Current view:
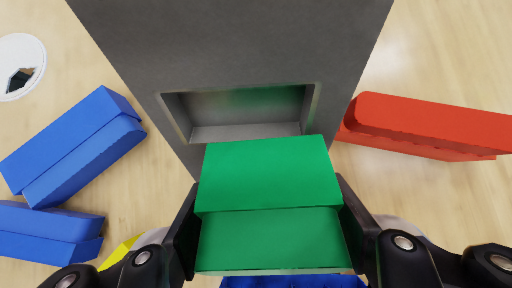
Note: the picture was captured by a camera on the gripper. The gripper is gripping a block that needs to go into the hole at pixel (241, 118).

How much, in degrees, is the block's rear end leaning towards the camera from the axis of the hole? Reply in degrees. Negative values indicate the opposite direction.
1

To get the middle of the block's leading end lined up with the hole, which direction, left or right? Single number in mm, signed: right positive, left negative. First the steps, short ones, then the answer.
Leading end at [265, 155], hole at [241, 118]
Gap along the axis ≈ 4.4 mm
Pushed straight in, it lands at [264, 149]
Its miss has a component of 23.0 px right
Scale that way ≈ 1.77 px/mm
Offset = 23.0 / 1.77 = 13.0 mm
Answer: -13.0

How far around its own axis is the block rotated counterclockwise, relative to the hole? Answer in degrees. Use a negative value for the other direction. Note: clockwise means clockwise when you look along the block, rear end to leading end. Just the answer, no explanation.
3

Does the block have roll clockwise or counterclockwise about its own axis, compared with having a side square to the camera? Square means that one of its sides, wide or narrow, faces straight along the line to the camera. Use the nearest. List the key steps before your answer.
Across its leading end, its midline runs from [214, 158] to [317, 151]
Square to the camera, that would run from [213, 157] to [317, 152]
So it's rolled about 2° counterclockwise
Answer: counterclockwise

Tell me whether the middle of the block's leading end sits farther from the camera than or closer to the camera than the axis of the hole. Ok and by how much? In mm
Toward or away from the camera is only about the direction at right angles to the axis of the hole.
farther, 26.3 mm

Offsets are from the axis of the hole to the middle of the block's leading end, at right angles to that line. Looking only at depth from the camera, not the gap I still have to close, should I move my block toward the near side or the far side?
Toward the near side.

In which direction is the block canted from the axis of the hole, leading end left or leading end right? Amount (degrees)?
0°

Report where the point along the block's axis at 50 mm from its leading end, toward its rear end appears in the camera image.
[270, 249]

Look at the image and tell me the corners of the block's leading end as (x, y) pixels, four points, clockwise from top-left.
[206, 143], [322, 133], [314, 165], [220, 171]

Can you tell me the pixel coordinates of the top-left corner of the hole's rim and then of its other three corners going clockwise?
[159, 93], [315, 83], [303, 138], [188, 143]

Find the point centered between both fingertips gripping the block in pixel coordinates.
[266, 188]

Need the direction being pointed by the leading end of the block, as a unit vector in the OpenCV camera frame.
[-0.01, -0.78, 0.63]

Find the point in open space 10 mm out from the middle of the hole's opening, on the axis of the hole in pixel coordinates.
[240, 133]

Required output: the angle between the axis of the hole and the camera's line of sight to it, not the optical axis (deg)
44°
